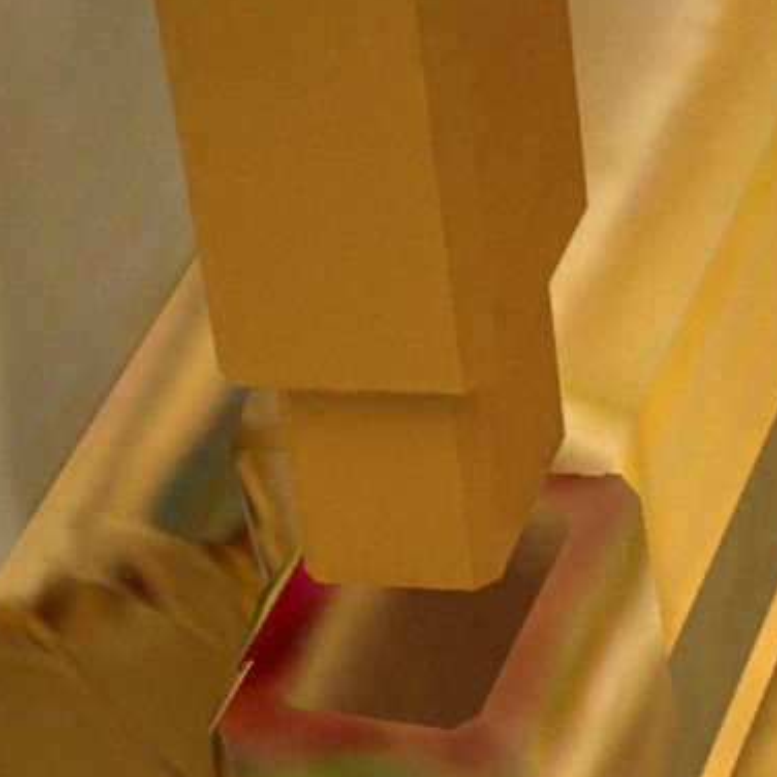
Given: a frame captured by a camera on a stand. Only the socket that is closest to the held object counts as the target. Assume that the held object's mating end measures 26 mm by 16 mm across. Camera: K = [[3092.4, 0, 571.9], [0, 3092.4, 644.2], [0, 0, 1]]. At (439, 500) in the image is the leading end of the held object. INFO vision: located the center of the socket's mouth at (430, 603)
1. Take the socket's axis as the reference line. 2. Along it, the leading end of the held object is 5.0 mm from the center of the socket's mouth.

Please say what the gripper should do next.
Tilt the held object's back end 4° left and 9° toward the camera, pivoting on its bottom. Roll it 7° clockwise, as seen from its back end. Move the held object 2.5 mm left and 6.5 mm toward the camera. Then guide it straight in.
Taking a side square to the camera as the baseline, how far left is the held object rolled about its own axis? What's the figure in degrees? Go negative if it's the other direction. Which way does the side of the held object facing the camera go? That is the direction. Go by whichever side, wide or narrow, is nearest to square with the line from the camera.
19
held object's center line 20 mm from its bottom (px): (409, 280)
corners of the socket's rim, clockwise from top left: (393, 484), (584, 506), (471, 735), (269, 705)
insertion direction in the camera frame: [0.14, 0.73, 0.67]
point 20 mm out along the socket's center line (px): (386, 412)
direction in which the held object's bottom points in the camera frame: [0.09, 0.83, 0.55]
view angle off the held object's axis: 60°
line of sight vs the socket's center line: 49°
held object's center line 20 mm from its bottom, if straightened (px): (395, 304)
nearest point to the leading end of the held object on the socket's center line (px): (420, 557)
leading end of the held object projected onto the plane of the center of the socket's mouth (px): (449, 546)
